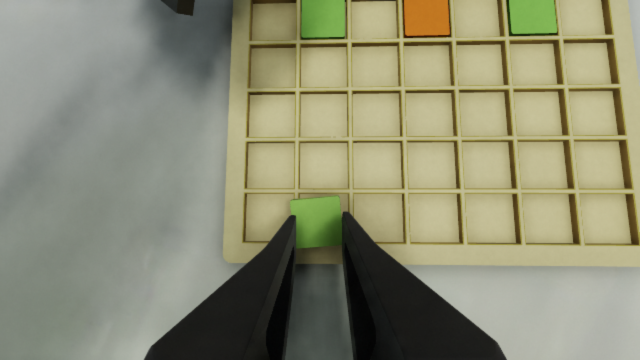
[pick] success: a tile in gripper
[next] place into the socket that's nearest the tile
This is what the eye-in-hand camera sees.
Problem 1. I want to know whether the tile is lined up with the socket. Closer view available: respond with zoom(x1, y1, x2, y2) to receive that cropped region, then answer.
zoom(250, 160, 360, 270)
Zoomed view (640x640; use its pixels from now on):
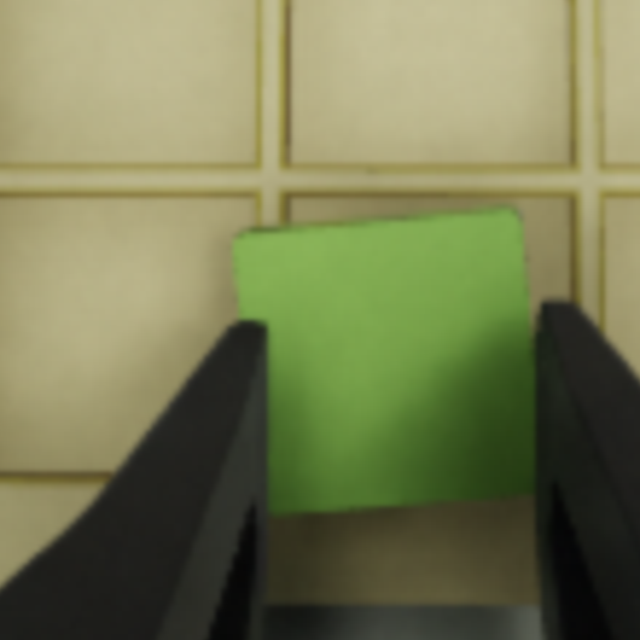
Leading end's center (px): (392, 353)
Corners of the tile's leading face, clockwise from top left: (237, 227), (519, 201), (546, 479), (268, 501)
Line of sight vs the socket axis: 3.8 degrees

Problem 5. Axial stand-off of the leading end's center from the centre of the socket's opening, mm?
Hard to tell from nearly end-on: about 0 to 12 mm. A look from the side would settle it.
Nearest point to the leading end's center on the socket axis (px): (428, 339)
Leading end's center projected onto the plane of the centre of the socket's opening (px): (393, 350)

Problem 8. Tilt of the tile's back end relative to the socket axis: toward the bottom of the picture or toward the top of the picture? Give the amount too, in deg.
Hard to tell from this view: somewhere between 1.0 degrees up and 31.0 degrees down. A closer look or another angle would help.

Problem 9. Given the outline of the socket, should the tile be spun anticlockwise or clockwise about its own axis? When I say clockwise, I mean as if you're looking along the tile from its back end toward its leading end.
Clockwise

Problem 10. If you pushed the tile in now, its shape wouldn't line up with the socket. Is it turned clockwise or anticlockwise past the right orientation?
It's turned anticlockwise past it.

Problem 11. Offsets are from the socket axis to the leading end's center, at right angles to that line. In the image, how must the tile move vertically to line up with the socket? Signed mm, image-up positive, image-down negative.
+1.3 mm

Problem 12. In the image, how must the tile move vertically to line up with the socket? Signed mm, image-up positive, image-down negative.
+1.3 mm

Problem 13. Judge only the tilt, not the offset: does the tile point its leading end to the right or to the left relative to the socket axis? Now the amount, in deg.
Can't tell exactly from this view: somewhere between 7.0 degrees left and 25.0 degrees right. I'd look again from closer, or from another side.

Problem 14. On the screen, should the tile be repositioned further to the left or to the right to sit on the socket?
It should be repositioned further to the right.

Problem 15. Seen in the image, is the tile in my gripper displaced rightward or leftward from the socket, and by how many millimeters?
Leftward, 3.2 mm
